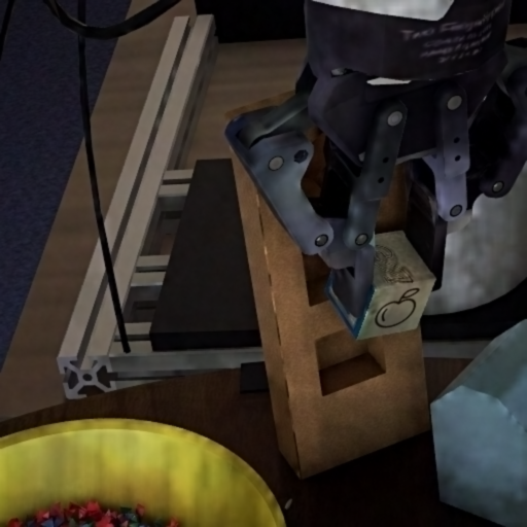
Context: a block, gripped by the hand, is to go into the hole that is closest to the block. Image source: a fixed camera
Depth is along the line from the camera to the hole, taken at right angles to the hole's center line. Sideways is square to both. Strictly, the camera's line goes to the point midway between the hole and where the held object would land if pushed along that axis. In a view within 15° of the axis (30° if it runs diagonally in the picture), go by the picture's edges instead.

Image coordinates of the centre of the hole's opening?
[339, 264]
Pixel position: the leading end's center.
[362, 260]
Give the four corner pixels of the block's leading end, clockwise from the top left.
[341, 239], [402, 229], [383, 280], [323, 291]
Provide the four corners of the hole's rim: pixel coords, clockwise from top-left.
[300, 246], [369, 221], [376, 283], [309, 307]
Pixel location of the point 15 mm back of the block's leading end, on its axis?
[379, 285]
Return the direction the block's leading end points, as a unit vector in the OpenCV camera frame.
[-0.42, -0.68, 0.60]
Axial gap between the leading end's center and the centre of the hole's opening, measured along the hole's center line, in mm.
6 mm
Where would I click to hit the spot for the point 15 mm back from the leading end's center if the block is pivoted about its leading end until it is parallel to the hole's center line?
[378, 277]
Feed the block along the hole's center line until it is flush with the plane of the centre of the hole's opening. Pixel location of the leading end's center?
[356, 253]
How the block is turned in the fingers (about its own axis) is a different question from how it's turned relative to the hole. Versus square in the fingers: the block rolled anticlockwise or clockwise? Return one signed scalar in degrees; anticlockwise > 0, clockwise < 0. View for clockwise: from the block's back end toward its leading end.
-10
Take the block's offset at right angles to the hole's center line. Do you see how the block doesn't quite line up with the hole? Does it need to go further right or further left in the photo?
It needs to go further left.
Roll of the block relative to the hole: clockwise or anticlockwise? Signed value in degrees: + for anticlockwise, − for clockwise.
-15
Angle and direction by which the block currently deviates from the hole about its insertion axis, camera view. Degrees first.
15° clockwise
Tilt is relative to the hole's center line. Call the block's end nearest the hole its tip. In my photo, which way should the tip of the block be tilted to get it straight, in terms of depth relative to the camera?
Away from the camera
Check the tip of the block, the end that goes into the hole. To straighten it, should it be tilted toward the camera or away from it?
Away from it
